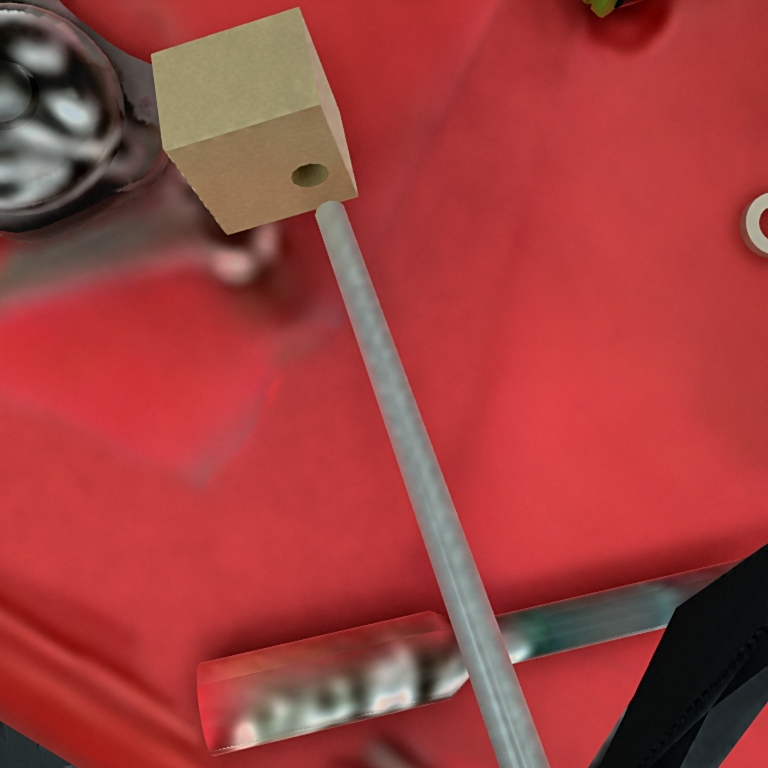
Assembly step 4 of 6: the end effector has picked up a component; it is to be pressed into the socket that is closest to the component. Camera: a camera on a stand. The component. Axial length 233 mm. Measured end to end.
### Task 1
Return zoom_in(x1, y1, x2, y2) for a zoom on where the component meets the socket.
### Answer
zoom_in(240, 70, 470, 300)
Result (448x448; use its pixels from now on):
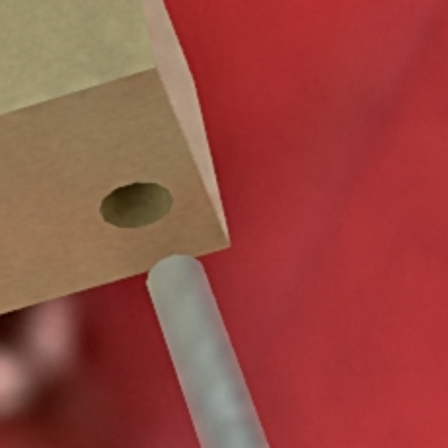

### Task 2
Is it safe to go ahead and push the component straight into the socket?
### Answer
Not yet. Tilt the component's back end 4.7° left and 14.2° farther from the camera, pivoting on its leading end. Shift the component 2.7 mm left and 0.8 mm closer to the camera. Then guide it straight in.
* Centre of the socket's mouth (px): (136, 205)
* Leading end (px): (174, 273)
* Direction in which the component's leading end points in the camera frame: [-0.26, -0.77, 0.58]
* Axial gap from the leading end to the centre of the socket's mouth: 9.7 mm
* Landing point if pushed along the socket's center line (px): (159, 205)
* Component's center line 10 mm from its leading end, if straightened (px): (189, 345)
